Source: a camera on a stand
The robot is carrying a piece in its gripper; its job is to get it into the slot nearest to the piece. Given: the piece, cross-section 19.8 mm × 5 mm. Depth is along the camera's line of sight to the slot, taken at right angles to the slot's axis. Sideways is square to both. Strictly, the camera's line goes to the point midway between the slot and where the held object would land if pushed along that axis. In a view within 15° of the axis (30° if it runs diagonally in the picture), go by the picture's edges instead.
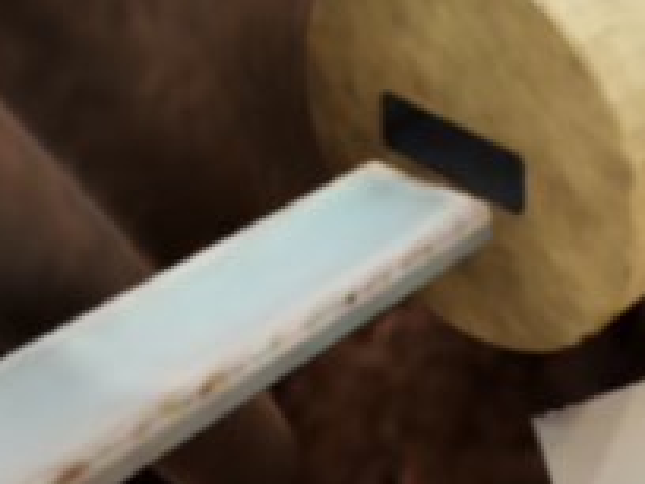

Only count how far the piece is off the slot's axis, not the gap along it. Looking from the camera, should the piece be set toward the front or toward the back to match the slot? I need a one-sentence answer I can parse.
It should be set toward the back.
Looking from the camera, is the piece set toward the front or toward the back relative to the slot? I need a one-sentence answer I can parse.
It is set toward the front.
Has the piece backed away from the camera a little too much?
No
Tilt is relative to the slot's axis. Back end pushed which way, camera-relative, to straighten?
Away from the camera.
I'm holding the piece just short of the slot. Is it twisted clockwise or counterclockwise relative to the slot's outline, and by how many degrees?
Counterclockwise, 7 degrees.
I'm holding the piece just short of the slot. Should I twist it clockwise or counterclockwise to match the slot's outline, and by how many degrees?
Clockwise, 7 degrees.
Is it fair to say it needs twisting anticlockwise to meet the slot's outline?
No
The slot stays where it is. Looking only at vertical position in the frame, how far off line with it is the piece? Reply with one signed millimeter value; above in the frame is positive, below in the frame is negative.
-3.8 mm
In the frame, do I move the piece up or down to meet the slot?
up
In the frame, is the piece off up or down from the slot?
down
